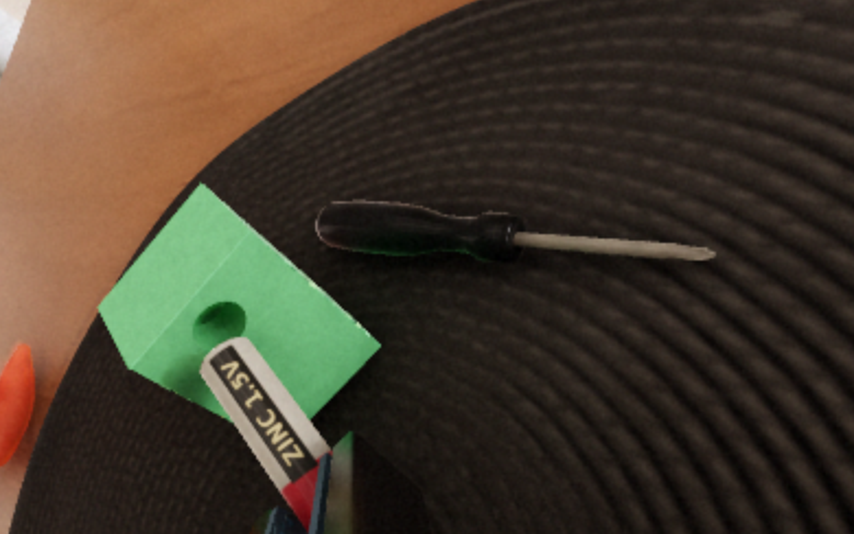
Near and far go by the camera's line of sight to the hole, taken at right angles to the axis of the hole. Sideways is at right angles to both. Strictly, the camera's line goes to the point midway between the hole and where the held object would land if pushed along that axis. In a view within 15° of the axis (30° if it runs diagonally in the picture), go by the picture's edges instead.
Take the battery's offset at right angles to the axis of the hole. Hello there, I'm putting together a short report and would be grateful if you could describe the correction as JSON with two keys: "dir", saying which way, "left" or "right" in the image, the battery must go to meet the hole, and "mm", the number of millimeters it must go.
{"dir": "right", "mm": 3.3}
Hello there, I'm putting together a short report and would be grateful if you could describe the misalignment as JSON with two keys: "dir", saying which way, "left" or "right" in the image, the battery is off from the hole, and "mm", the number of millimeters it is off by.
{"dir": "left", "mm": 3.3}
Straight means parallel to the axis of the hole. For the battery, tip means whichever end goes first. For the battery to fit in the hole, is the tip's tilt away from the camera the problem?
No
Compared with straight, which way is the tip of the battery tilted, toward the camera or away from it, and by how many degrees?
Toward the camera, 19.2°
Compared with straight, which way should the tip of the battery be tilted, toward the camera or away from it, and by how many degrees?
Away from the camera, 19.2°
